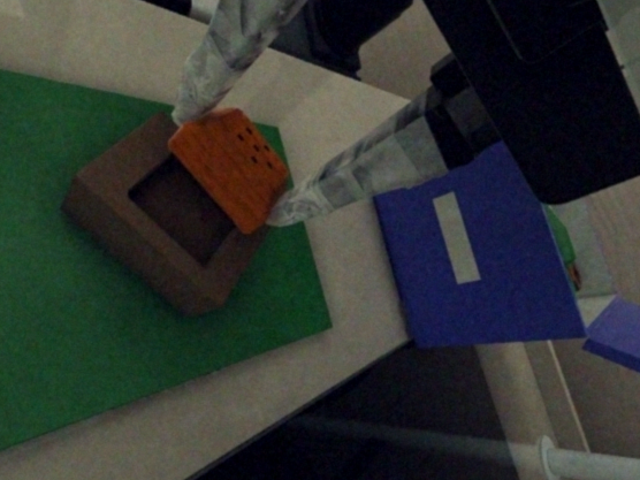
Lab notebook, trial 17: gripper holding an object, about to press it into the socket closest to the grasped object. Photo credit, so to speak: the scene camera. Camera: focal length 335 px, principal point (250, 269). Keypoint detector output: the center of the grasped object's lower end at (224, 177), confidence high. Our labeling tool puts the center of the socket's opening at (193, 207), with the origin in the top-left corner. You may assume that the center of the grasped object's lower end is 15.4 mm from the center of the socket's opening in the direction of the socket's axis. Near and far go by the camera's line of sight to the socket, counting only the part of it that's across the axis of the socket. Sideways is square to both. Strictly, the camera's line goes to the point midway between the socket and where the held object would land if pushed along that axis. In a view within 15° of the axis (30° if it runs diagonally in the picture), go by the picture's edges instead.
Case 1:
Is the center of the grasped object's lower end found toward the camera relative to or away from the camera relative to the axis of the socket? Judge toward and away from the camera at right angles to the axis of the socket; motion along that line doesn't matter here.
away
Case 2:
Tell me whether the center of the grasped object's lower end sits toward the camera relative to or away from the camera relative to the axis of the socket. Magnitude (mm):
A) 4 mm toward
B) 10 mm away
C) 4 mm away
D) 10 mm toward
B
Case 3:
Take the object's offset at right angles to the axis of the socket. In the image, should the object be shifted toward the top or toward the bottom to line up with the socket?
Toward the bottom
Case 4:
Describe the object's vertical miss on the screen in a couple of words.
Too far up
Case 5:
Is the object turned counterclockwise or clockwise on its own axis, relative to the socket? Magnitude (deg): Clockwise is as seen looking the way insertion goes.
clockwise, 5.0°
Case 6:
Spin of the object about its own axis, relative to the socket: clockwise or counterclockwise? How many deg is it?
clockwise, 5.0°
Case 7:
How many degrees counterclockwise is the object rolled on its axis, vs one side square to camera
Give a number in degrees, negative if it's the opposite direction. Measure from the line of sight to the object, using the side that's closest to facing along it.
-0.1
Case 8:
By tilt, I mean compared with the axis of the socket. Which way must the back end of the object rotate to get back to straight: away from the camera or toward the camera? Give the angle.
Toward the camera, 15.1°
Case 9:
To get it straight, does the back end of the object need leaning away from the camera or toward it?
Toward the camera
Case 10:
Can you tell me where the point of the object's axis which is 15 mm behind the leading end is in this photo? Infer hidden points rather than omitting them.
(249, 154)
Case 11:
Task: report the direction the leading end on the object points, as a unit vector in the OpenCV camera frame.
[-0.69, 0.42, 0.59]
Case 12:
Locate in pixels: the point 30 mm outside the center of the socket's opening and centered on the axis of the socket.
(231, 175)
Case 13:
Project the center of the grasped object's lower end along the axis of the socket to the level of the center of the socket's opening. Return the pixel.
(205, 193)
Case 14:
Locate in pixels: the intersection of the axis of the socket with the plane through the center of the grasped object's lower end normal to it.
(211, 192)
